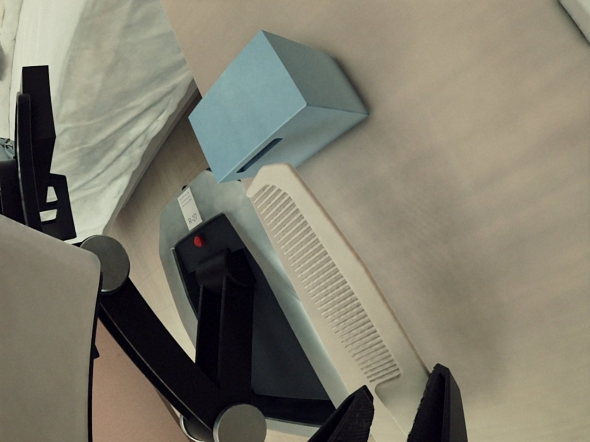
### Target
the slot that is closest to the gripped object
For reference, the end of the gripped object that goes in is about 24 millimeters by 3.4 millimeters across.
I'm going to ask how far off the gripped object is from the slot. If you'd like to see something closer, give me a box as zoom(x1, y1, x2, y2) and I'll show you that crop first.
zoom(130, 80, 460, 410)
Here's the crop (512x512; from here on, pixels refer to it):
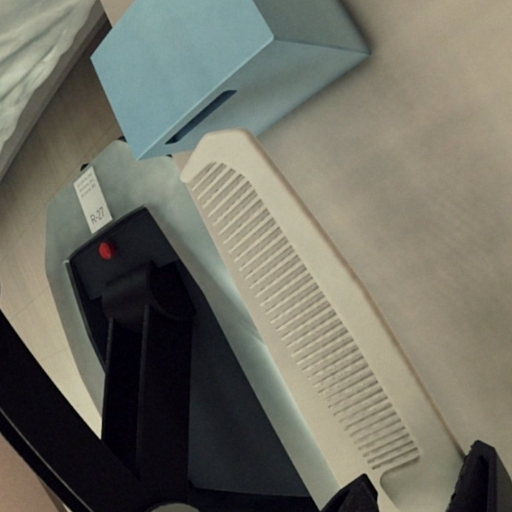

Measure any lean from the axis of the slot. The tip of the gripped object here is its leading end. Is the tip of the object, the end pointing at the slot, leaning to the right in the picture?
No

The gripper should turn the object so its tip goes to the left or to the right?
So the tip goes to the right.

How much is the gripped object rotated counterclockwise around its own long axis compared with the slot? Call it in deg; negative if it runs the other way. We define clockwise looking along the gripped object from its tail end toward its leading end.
-9

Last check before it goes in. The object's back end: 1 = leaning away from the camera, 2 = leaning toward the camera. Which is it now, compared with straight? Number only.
1

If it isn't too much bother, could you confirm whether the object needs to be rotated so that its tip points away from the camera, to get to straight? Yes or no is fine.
Yes

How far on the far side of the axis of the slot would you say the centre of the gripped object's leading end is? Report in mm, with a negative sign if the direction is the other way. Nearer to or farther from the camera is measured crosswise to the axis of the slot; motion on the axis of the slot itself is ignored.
-3.7

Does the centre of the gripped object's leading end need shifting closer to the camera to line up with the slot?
No

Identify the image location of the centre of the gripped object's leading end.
[205, 135]

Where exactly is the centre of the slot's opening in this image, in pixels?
[198, 118]

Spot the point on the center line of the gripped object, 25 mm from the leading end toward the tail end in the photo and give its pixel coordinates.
[260, 224]

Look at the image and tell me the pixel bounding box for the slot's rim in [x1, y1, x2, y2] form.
[162, 89, 239, 145]

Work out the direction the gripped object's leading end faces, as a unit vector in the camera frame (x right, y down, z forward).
[-0.53, -0.85, 0.01]

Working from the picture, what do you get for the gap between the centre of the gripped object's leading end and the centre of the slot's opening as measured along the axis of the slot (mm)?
5.8

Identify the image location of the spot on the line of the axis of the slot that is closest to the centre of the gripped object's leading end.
[208, 138]

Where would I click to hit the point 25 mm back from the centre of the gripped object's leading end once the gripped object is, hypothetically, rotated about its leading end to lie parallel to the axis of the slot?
[251, 228]

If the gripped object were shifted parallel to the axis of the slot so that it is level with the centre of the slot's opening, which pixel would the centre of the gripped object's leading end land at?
[195, 115]

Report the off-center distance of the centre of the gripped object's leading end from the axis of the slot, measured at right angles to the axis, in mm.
3.7
